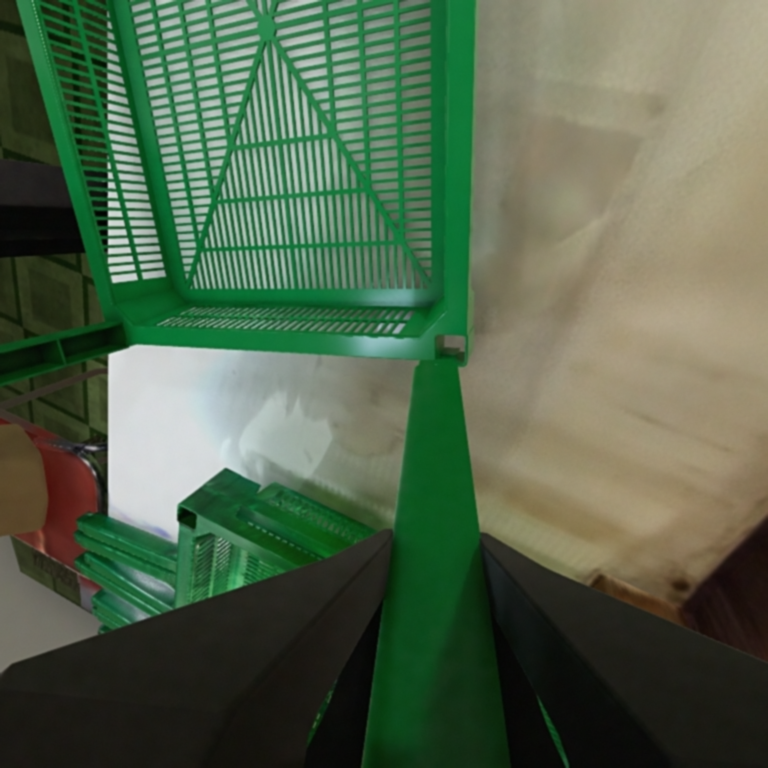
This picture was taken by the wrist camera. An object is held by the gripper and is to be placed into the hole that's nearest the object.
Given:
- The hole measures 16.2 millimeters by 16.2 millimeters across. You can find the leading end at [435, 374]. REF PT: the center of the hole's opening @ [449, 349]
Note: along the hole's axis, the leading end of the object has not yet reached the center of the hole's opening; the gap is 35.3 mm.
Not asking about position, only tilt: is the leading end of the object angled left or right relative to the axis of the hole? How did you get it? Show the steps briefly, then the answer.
Leading end at [435, 374]
50 mm back along its center line: [435, 427]
If it were straight, that would be at [406, 418]
The difference has a component of 28.7 px right
At about 2.73 px/mm, that's 28.7 / 2.73 = 10.5 mm
Its back end leans asin(10.5 / 50) = 12° that way, so its leading end points left
Final answer: Left
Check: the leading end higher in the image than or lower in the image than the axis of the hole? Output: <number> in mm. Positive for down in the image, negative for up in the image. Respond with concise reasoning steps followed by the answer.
Leading end at [435, 374], hole at [449, 349]
Gap along the axis ≈ 35.3 mm
Pushed straight in, it lands at [449, 354]
Its miss has a component of 4.4 px down in the image
Scale that way ≈ 1.77 px/mm
Offset = 4.4 / 1.77 = 2.5 mm
Final answer: 2.5
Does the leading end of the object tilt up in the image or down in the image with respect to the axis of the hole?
Up
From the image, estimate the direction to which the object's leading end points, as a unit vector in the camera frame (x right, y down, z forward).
[0.11, -0.40, 0.91]
